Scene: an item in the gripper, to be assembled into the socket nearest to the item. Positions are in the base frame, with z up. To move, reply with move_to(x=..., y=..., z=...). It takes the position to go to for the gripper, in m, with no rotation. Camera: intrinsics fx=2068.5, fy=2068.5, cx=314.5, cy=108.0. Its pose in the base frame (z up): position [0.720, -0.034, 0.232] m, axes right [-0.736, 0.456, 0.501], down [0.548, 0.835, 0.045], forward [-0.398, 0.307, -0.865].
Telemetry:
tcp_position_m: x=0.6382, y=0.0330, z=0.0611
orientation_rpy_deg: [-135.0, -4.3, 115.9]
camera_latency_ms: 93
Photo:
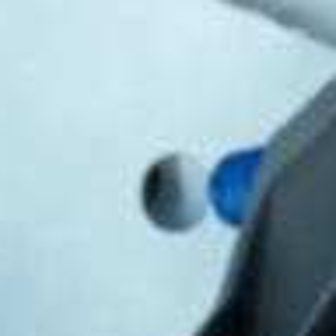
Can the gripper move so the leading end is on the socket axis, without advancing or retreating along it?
move_to(x=0.6367, y=0.0363, z=0.0611)
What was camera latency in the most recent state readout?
93 ms
